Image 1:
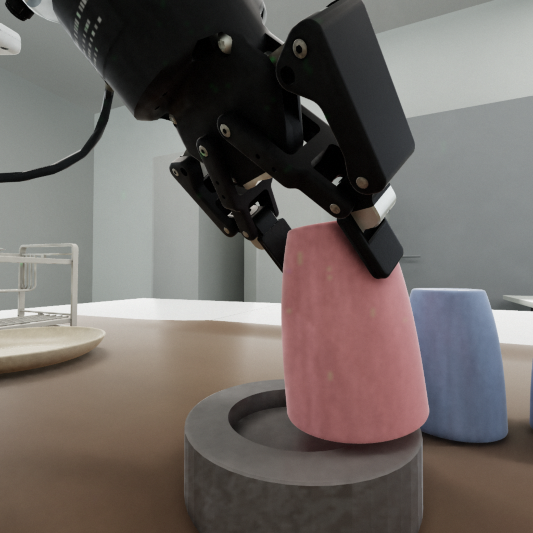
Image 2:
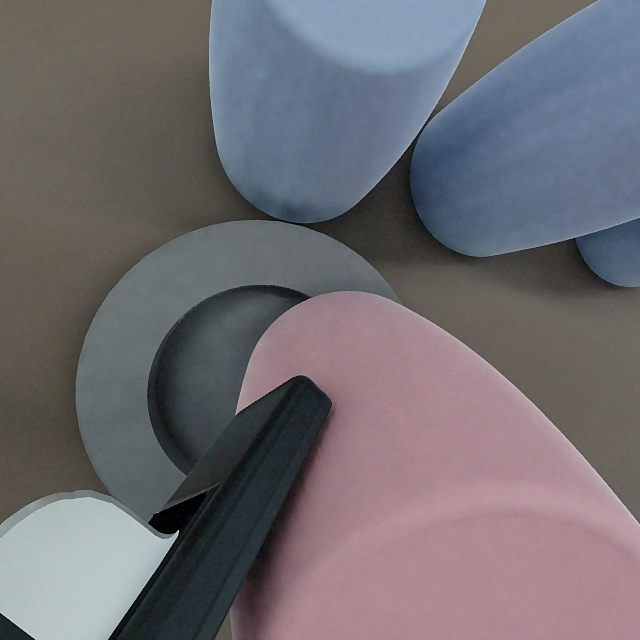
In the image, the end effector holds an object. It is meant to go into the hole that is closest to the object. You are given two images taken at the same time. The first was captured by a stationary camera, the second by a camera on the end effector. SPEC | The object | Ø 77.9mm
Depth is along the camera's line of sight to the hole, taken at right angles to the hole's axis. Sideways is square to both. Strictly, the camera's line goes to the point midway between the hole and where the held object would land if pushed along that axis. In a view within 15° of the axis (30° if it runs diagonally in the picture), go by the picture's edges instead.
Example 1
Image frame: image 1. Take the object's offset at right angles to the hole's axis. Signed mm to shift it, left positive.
31.7 mm
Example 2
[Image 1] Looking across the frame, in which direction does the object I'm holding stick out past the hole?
To the right.
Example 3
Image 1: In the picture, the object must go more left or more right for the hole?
More left
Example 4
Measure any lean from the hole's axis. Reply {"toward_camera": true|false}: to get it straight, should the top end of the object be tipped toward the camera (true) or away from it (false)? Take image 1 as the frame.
{"toward_camera": false}
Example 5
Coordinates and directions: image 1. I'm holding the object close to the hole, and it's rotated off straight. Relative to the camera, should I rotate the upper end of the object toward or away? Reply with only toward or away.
away
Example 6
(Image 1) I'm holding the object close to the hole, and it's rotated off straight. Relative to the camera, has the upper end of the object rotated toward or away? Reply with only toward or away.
toward
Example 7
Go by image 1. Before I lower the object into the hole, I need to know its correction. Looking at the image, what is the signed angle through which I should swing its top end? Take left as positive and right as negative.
-6°
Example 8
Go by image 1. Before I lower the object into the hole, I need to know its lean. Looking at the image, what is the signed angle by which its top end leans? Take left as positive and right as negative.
6°
